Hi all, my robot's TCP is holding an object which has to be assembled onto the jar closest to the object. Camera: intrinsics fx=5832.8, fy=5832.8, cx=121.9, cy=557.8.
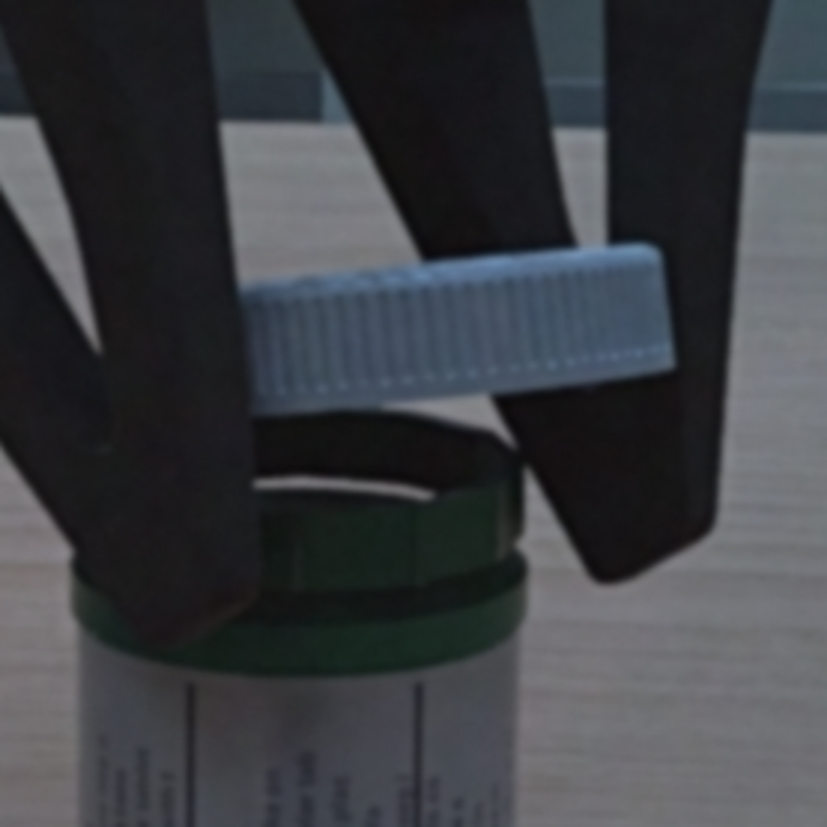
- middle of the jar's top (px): [300, 453]
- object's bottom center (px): [406, 392]
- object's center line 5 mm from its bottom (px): [400, 327]
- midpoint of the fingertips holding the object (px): [436, 597]
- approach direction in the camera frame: [0.01, 0.96, 0.27]
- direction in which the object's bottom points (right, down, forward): [0.10, 0.99, 0.06]
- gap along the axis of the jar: 7.4 mm
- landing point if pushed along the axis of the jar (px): [405, 486]
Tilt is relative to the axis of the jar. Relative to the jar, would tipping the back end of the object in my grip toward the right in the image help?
Yes
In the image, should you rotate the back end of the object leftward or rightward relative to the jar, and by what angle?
Rightward, 6°
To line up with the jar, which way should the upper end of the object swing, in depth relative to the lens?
Toward the lens
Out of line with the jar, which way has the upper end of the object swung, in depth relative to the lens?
Away from the lens
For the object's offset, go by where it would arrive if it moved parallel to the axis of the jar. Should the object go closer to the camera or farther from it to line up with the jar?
Farther
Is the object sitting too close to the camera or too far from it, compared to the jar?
Too close
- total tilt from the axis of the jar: 13 deg
